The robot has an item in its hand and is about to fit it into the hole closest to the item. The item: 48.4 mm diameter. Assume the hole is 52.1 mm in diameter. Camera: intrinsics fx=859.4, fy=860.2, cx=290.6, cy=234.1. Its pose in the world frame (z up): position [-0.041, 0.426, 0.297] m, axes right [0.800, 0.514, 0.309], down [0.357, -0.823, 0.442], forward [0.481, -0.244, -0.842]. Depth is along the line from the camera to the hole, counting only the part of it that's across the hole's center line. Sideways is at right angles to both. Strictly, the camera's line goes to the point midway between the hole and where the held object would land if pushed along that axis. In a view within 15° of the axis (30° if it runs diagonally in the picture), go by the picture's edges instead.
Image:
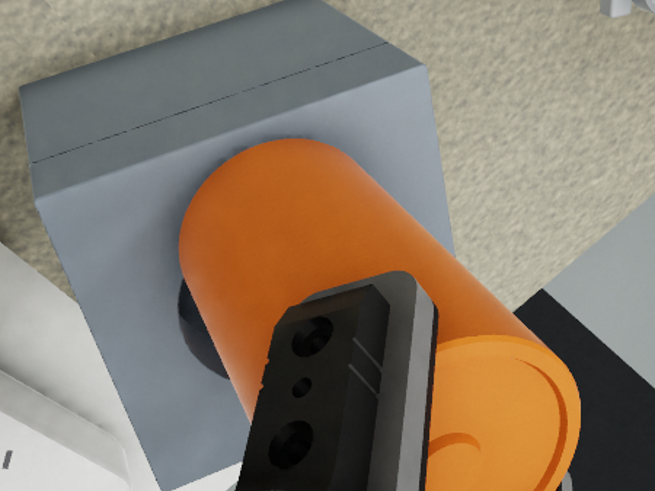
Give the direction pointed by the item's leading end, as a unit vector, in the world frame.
[-0.02, 0.00, -1.00]

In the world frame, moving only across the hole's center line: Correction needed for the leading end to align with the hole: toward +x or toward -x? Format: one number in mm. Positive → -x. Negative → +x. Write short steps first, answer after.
Move to the right ≈ -6.9 mm, along [0.50, 0.87, 0.00]
Move further from the camera ≈ 16.9 mm, along [0.87, -0.50, 0.00]
x: -6.9 × 0.5 + 16.9 × 0.87 = 11.3 mm
=> -11.3

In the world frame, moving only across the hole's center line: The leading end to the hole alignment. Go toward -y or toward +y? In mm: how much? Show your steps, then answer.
Move to the right ≈ -6.9 mm, along [0.50, 0.87, 0.00]
Move further from the camera ≈ 16.9 mm, along [0.87, -0.50, 0.00]
y: -6.9 × 0.87 + 16.9 × -0.5 = -14.5 mm
=> -y, 14.5 mm

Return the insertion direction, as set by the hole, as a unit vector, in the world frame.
[0.00, 0.00, -1.00]

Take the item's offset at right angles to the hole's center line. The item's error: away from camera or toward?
Toward the camera.

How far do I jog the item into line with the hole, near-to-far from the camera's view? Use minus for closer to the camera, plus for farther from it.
+16.9 mm

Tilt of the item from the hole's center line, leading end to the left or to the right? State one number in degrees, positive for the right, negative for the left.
-1
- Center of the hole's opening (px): (284, 296)
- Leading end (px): (280, 235)
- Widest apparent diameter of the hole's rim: 215 px
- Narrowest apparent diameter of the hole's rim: 174 px
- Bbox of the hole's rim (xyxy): [179, 198, 383, 384]
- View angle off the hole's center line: 36°
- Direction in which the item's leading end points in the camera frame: [-0.33, -0.45, 0.83]
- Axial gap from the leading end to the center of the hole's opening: 2.5 mm
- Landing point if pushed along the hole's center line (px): (277, 231)
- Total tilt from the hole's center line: 1°
